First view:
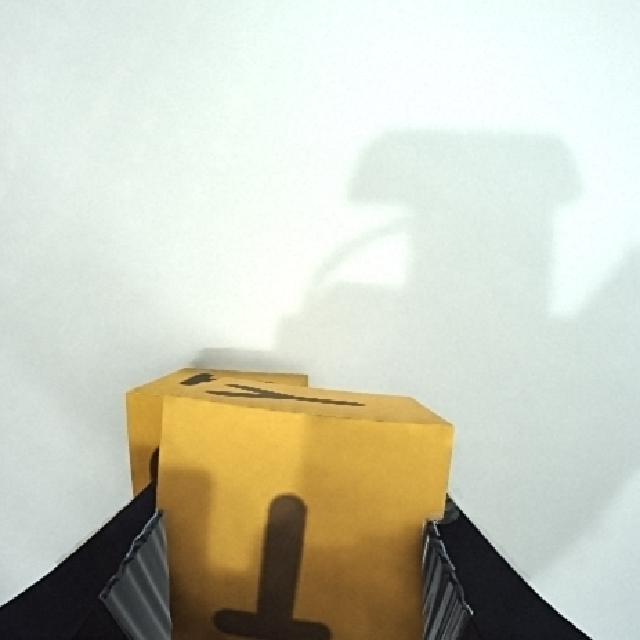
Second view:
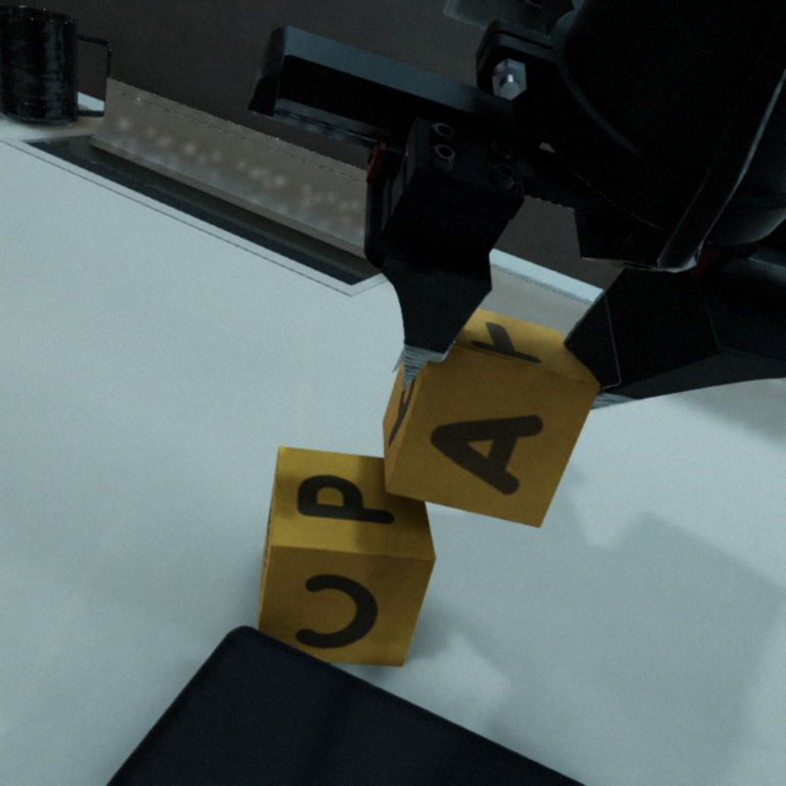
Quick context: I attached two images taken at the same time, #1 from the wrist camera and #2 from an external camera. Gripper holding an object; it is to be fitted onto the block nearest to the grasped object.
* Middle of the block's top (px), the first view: [202, 477]
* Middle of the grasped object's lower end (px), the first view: [308, 478]
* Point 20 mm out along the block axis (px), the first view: [177, 504]
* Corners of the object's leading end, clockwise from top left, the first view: [224, 376], [411, 396], [390, 567], [210, 547]
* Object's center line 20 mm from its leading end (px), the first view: [303, 500]
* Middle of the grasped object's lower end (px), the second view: [455, 471]
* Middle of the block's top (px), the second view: [352, 498]
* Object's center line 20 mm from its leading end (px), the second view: [474, 418]
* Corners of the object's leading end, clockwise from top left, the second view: [382, 421], [511, 453], [540, 528], [385, 492]
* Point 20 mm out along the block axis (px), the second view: [362, 447]
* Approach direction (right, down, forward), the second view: [-0.19, 0.85, 0.49]
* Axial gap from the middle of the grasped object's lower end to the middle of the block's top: 10 mm
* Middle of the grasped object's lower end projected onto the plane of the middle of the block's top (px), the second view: [448, 494]
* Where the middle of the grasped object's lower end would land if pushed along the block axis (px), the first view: [313, 465]
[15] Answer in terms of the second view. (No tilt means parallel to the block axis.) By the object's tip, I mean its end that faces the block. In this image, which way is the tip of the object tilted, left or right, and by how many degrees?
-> Left, 4 degrees
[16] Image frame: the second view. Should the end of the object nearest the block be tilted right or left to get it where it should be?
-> right
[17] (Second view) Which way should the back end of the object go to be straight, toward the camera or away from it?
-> Toward the camera, by 8°.
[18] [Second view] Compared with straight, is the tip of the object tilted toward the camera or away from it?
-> The tip is tilted 8° toward the camera.
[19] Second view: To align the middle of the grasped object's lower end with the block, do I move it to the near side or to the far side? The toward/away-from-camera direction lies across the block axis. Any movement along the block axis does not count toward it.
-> Near side
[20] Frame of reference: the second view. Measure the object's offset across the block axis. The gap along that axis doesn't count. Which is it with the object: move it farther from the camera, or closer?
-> Move it closer to the camera, 15 mm.
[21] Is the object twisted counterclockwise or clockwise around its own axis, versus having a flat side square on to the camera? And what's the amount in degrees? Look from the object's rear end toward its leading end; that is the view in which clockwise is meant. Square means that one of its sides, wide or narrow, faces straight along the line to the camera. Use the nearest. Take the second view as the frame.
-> 15 degrees counterclockwise
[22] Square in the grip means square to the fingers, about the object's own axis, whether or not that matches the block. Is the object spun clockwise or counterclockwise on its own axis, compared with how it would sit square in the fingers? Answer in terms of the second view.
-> Clockwise
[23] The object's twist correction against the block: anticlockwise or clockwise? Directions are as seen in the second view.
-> The twist correction is anticlockwise.
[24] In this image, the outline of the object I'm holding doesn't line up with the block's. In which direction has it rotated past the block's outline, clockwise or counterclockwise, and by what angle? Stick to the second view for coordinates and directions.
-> Clockwise, 5°.
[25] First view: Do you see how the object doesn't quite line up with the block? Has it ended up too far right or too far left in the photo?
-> It's ended up too far right.
